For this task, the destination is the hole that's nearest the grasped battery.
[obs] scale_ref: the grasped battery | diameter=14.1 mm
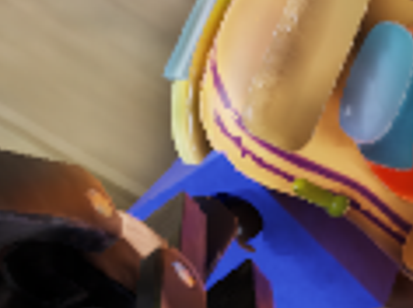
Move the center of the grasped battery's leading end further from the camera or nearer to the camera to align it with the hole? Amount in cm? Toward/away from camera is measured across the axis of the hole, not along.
further, 0.65 cm
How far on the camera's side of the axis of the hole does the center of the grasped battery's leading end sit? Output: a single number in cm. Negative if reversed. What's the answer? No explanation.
0.65
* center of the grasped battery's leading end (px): x=211, y=217
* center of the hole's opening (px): x=233, y=217
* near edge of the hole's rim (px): x=245, y=199
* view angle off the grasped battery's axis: 51°
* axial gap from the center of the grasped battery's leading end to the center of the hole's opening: 0.90 cm
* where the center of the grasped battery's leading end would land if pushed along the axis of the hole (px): x=227, y=193
